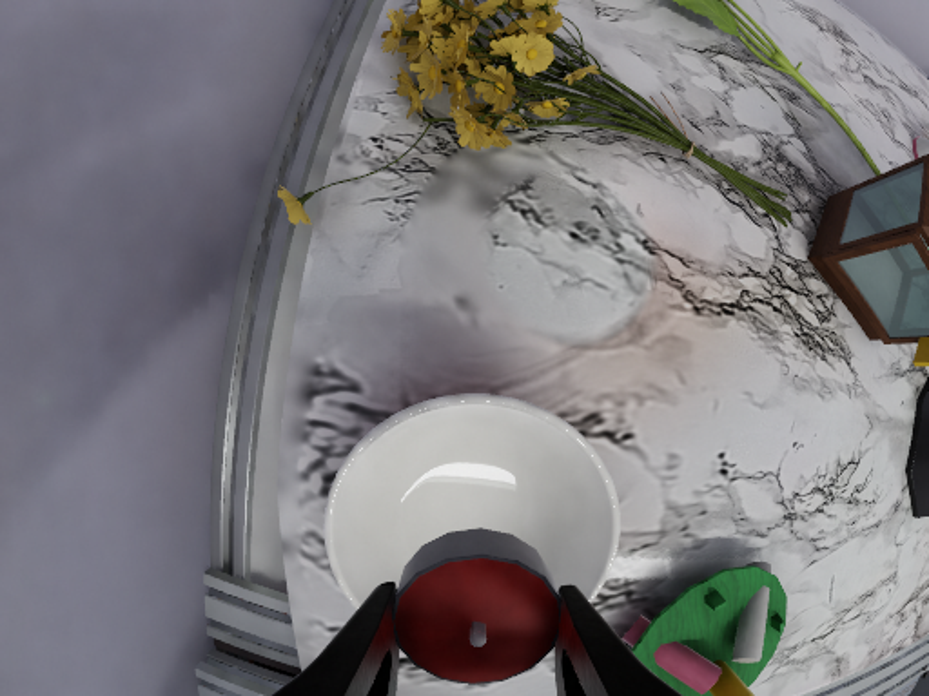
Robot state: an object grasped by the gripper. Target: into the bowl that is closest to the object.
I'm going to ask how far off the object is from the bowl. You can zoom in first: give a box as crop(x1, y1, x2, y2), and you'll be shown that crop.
crop(230, 180, 740, 690)
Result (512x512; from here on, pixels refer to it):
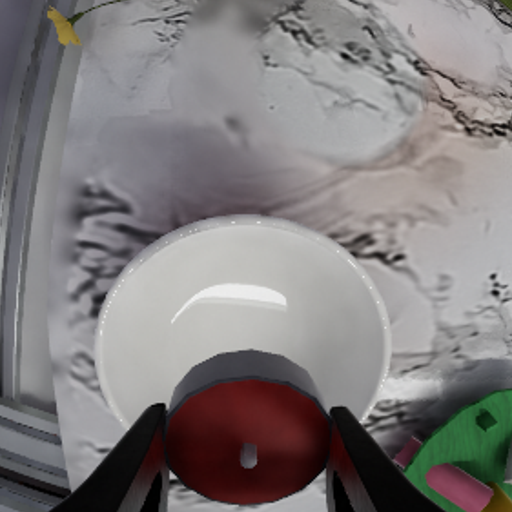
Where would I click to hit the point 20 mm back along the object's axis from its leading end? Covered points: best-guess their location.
(248, 464)
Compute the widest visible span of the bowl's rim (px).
284 px
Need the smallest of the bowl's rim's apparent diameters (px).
250 px
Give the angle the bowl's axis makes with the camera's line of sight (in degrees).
25.7 deg
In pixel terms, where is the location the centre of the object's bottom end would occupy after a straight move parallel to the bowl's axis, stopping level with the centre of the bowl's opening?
(239, 335)
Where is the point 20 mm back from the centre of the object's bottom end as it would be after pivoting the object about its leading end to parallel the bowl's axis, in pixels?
(250, 464)
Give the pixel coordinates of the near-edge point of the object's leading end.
(240, 348)
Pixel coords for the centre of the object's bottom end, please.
(246, 416)
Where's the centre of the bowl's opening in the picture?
(244, 367)
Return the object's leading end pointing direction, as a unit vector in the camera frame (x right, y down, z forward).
[0.00, 0.01, 1.00]
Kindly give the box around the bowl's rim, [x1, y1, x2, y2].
[101, 225, 385, 475]
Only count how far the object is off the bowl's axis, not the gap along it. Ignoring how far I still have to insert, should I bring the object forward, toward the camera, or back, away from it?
I should bring it back.
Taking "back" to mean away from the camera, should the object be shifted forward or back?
back
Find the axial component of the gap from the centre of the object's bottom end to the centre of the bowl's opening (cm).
5.83 cm
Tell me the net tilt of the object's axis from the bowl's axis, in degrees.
1.3 deg
